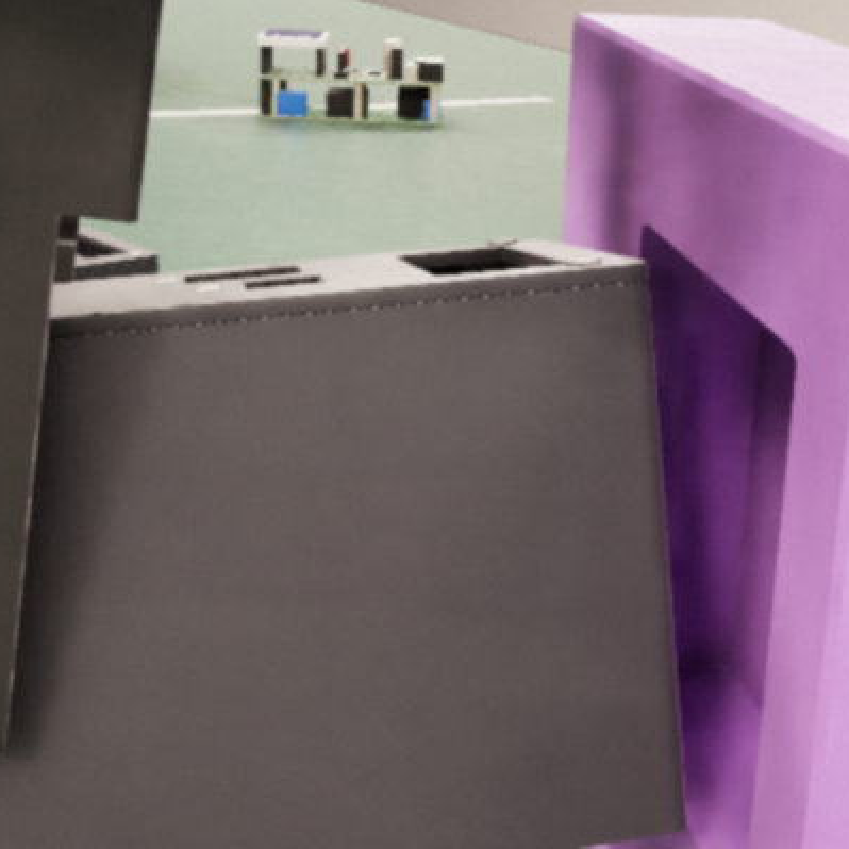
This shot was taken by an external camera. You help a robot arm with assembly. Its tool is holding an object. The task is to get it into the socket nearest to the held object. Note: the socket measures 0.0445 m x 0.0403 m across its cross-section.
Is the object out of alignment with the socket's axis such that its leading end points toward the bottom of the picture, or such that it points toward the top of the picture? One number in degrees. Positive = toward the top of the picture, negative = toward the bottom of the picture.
+5.2

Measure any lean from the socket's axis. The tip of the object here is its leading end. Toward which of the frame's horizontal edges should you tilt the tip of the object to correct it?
Toward the bottom edge
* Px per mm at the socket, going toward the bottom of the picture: 12.4

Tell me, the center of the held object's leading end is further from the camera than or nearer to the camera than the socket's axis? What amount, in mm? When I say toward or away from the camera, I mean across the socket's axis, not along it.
Further, 8.4 mm

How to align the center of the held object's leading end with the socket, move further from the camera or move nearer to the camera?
Nearer
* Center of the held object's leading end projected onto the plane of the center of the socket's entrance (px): [657, 498]
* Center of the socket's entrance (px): [686, 542]
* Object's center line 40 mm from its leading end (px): [134, 557]
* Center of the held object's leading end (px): [611, 499]

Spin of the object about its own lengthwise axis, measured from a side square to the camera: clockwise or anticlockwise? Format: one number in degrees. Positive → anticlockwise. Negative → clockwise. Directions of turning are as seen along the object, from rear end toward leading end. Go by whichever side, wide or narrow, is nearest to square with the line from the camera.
-12.7

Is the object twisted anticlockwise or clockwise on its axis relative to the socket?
Anticlockwise

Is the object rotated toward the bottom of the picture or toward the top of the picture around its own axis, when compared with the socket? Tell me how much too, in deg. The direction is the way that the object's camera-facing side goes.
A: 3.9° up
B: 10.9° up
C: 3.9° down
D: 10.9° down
B
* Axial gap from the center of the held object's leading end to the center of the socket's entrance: 4.1 mm
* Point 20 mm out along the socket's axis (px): [442, 550]

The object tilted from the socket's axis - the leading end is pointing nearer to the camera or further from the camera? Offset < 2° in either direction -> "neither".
neither
